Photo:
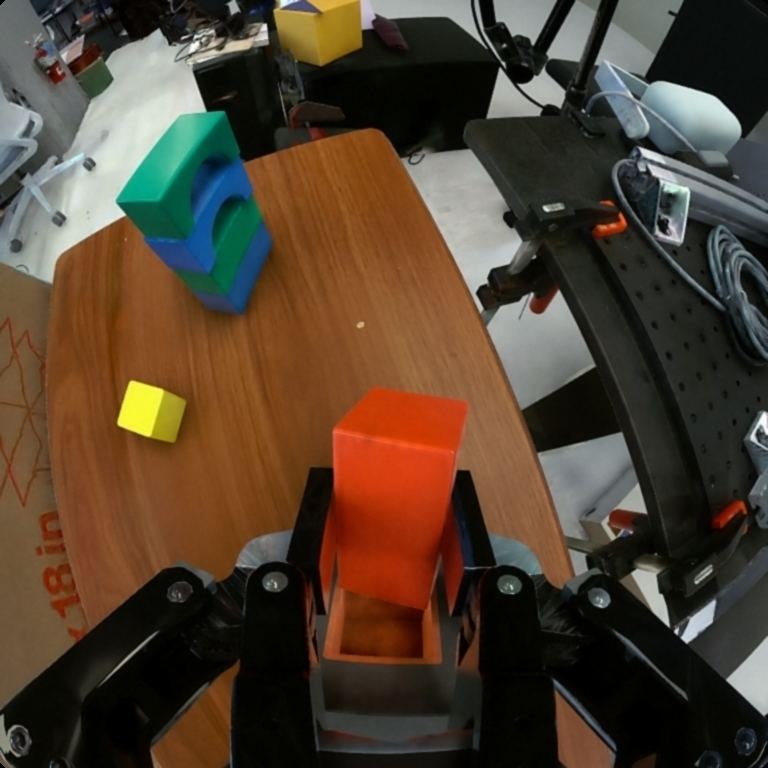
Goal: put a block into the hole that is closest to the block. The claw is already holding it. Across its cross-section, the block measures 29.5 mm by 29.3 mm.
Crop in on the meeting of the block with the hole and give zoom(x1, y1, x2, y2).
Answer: zoom(200, 320, 570, 690)
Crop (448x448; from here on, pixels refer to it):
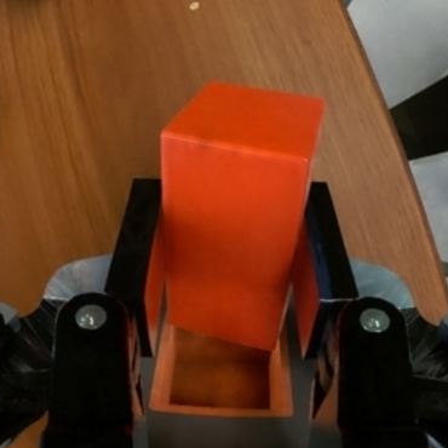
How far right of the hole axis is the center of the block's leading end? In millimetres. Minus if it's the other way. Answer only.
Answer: 1.7
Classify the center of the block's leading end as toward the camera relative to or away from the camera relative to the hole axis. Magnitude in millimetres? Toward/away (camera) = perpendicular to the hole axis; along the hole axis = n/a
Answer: away, 14.0 mm
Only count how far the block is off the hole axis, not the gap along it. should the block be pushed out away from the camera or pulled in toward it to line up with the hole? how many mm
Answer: pulled in toward the camera, 14.0 mm
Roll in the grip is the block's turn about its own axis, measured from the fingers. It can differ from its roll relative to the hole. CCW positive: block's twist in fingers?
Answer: -18°
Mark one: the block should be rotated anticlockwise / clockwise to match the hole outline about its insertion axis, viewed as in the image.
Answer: anticlockwise
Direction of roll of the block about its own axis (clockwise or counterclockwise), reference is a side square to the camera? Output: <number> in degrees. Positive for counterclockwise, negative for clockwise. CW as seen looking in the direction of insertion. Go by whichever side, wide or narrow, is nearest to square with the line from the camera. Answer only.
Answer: -12
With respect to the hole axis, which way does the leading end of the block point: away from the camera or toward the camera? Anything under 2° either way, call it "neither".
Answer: neither
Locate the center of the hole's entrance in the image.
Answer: [223, 360]
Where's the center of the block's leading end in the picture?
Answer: [235, 301]
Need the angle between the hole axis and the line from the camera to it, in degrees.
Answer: 34°
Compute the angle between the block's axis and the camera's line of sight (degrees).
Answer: 40°
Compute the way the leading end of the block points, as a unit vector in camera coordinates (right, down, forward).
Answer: [-0.04, 0.93, 0.36]
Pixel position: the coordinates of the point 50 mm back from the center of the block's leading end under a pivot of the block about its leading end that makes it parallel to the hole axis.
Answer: [248, 150]
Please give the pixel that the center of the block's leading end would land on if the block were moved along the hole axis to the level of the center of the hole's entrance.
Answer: [233, 323]
